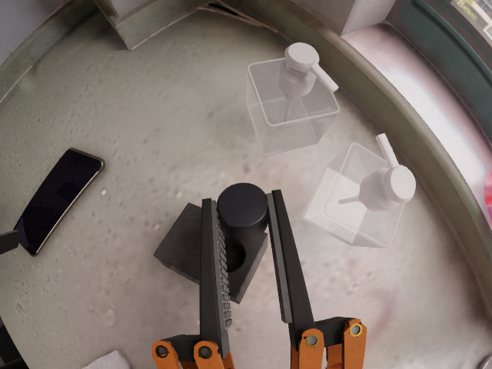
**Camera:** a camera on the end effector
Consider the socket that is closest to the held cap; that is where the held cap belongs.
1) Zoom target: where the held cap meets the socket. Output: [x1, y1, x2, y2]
[160, 140, 290, 270]
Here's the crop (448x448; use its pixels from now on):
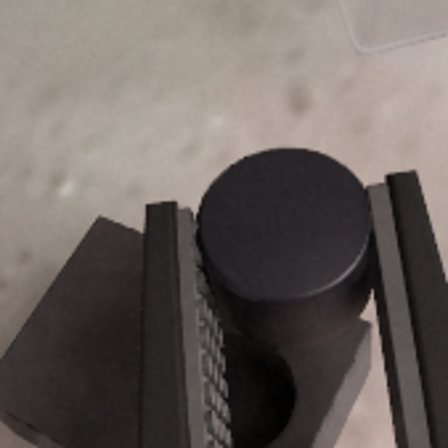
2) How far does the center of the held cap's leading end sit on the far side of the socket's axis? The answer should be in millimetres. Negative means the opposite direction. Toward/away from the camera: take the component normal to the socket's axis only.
2.4
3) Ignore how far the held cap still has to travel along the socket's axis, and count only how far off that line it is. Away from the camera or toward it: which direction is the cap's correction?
Toward the camera.
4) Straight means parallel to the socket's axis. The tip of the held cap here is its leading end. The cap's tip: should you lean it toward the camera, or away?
toward
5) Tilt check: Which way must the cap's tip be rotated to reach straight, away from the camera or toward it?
The tip must be rotated 4° toward the camera.
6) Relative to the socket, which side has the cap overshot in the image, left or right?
Right
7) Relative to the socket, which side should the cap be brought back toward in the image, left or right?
Left
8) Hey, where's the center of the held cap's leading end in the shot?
(293, 274)
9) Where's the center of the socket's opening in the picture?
(228, 394)
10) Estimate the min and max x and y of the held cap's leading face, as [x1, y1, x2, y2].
[214, 205, 374, 350]
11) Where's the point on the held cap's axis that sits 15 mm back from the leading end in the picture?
(286, 230)
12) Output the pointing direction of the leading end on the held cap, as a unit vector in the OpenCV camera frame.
[0.06, 0.56, 0.83]
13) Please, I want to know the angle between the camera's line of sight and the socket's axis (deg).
23 degrees
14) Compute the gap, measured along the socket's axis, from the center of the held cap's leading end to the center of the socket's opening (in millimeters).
35.7 mm
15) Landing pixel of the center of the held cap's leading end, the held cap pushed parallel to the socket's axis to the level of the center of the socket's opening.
(306, 363)
